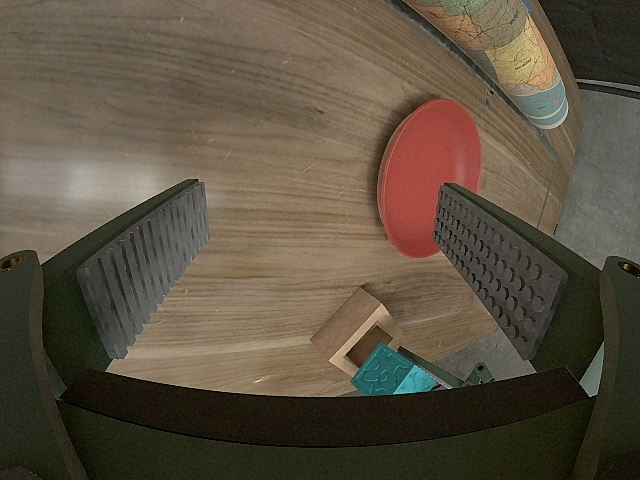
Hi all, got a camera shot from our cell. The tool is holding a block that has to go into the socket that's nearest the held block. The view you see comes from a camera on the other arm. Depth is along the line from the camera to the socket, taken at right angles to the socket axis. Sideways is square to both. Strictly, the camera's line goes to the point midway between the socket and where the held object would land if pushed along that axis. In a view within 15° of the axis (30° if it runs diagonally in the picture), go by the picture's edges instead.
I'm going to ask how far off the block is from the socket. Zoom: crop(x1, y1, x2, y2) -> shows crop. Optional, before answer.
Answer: crop(300, 310, 430, 440)
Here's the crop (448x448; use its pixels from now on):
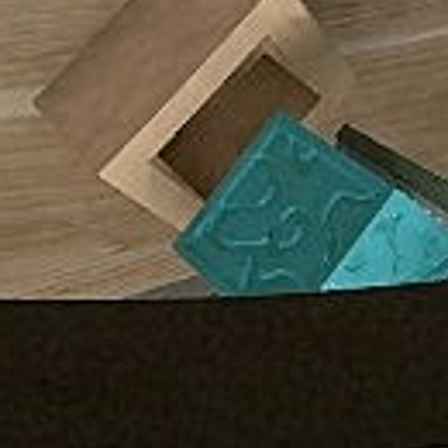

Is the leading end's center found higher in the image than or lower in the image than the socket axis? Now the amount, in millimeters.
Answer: Lower, 12.2 mm

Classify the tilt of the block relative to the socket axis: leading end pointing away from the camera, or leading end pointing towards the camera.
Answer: Away

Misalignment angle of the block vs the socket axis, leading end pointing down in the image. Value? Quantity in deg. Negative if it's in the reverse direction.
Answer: 3

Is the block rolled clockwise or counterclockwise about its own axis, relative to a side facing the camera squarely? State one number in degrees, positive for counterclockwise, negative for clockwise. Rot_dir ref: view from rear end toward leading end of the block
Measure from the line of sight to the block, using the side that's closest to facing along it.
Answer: 4
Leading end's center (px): (270, 208)
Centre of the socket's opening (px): (241, 128)
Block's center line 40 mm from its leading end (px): (356, 275)
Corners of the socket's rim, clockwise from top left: (267, 32), (322, 97), (216, 213), (147, 162)
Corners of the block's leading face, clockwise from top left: (277, 108), (359, 170), (263, 295), (170, 246)
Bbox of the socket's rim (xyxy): [147, 32, 322, 213]
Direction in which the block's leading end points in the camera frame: [-0.46, -0.17, 0.87]
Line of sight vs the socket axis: 59 deg
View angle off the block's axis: 51 deg
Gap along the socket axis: 28.0 mm
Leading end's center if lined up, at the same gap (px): (299, 179)
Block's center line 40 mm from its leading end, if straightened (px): (361, 289)
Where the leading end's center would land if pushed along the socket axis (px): (213, 155)
